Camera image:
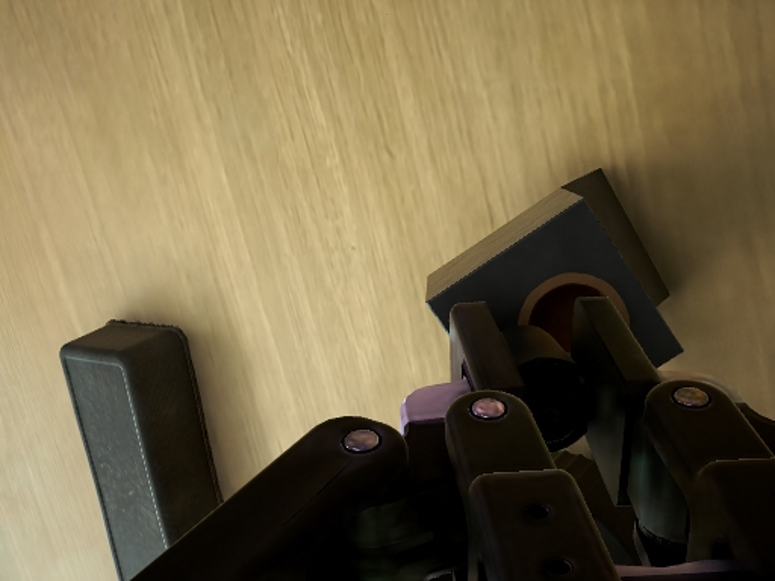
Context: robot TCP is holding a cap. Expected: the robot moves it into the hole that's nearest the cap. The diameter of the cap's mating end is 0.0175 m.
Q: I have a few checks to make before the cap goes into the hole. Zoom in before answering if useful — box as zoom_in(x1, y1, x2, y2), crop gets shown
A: zoom_in(340, 160, 700, 520)
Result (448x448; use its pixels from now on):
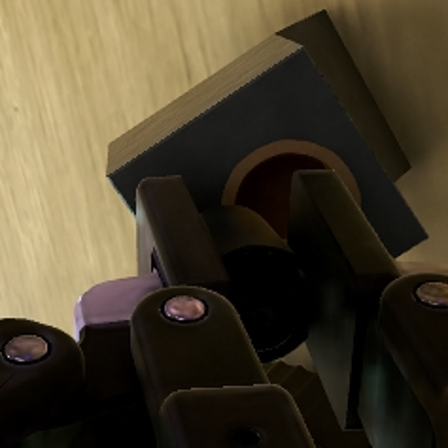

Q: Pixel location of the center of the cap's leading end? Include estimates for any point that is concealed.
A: (226, 249)

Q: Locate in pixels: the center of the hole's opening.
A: (290, 208)

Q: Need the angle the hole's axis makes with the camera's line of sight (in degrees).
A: 15 degrees

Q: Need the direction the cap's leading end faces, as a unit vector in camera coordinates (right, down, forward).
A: [-0.04, -0.28, 0.96]

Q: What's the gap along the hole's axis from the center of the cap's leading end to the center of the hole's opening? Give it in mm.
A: Hard to tell when looking along the axis: probably 0 to 6 mm. A look from the side would settle it.

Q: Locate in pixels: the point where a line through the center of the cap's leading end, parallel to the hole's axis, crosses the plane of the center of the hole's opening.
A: (224, 244)

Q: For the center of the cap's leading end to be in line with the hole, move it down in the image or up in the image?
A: up

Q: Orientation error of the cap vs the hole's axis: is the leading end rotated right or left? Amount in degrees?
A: left, 6 degrees

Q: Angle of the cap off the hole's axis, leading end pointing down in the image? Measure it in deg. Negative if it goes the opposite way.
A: -7

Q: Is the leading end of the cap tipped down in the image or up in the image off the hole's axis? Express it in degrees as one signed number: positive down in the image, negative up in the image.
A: -7

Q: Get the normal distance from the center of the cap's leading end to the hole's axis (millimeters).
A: 12 mm
